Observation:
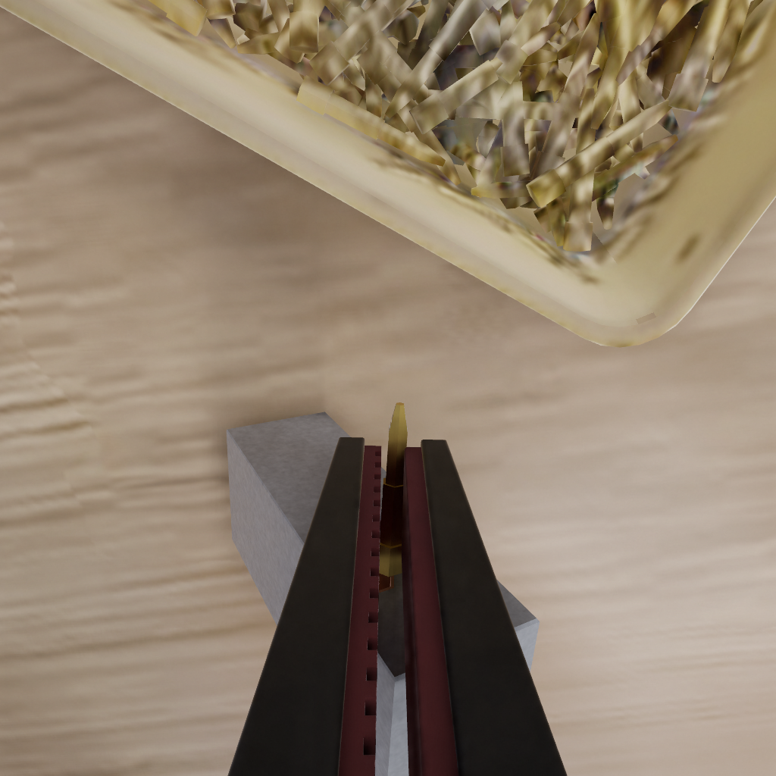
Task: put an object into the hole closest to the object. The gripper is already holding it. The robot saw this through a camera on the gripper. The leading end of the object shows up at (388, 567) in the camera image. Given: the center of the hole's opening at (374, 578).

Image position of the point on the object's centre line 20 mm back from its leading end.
(395, 471)
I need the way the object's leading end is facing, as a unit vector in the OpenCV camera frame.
[-0.06, 0.95, 0.30]
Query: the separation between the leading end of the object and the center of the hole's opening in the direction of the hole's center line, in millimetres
3 mm
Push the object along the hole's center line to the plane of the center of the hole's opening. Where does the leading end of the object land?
(387, 578)
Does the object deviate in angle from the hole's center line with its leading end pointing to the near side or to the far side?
Near side
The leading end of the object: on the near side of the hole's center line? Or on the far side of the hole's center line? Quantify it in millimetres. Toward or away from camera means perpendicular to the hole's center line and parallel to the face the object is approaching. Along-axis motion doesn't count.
0 mm
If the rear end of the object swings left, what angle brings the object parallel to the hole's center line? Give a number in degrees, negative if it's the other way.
0
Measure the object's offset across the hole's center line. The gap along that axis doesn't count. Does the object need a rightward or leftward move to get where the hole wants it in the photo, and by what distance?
Leftward, 3 mm
